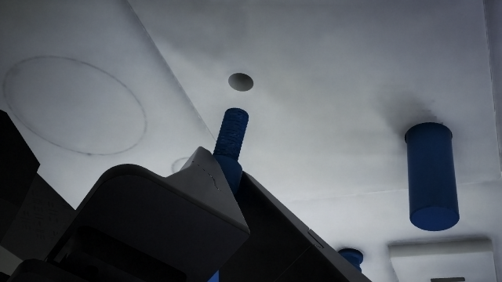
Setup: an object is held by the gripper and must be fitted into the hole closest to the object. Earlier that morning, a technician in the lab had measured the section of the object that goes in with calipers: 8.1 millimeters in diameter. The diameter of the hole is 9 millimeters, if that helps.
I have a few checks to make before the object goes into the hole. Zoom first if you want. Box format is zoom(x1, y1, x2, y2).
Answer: zoom(130, 30, 290, 190)
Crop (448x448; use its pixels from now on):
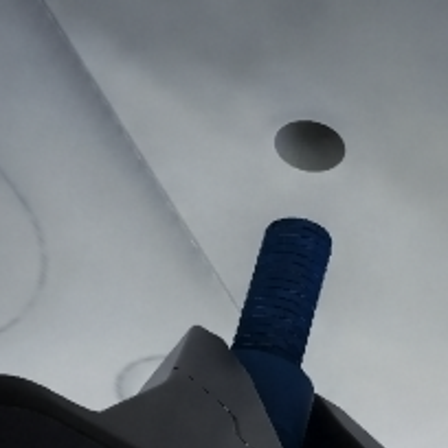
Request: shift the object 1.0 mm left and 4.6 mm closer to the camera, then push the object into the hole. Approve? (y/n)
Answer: No. That move goes the wrong way. Swing the object's tail end 3° right and 6° closer to the camera, pivoting on its leading end. Move the object 1.0 mm left and 4.6 mm farther from the camera. Then slide it straight in.
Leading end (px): [299, 238]
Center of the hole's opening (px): [309, 147]
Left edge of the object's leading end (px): [265, 229]
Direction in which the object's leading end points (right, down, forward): [0.20, -0.81, 0.55]
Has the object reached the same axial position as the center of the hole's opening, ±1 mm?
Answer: No
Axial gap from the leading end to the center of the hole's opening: 19.5 mm
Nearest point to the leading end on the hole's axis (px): [285, 261]
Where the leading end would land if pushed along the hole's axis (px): [322, 123]
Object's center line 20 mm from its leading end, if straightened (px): [272, 371]
